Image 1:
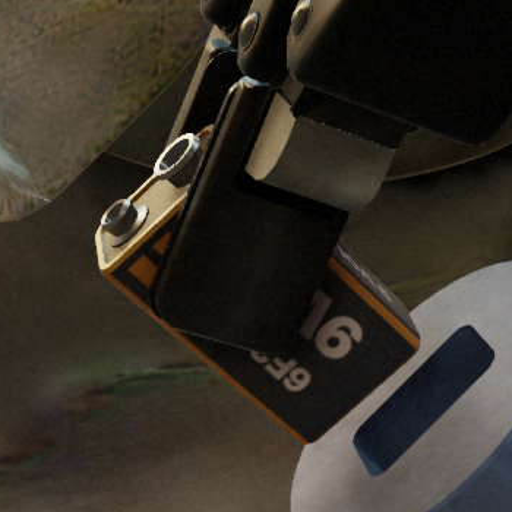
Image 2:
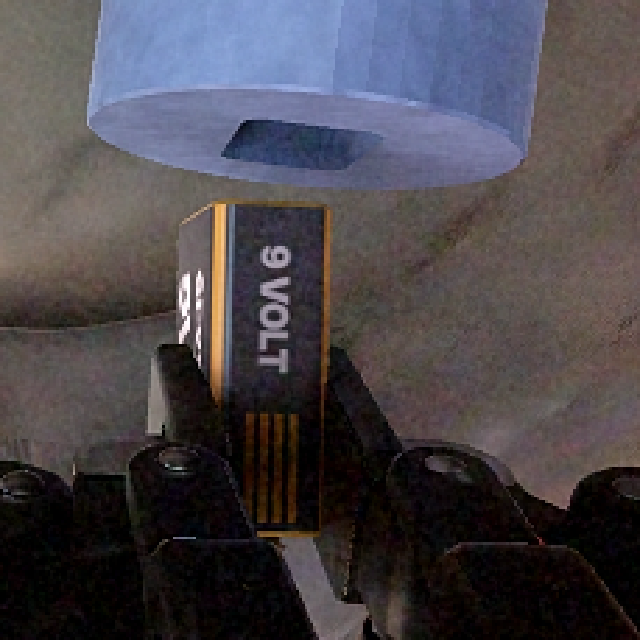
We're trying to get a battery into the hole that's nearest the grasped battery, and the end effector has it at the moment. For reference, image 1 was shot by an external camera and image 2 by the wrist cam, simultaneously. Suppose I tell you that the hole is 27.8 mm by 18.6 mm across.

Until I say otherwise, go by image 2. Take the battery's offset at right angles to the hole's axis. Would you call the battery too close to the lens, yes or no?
No
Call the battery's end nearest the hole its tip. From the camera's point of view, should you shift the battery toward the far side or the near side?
The near side
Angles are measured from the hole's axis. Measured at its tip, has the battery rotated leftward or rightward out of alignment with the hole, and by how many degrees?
Leftward, 6°
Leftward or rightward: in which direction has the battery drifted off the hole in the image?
Leftward
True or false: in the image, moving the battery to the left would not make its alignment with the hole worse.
False
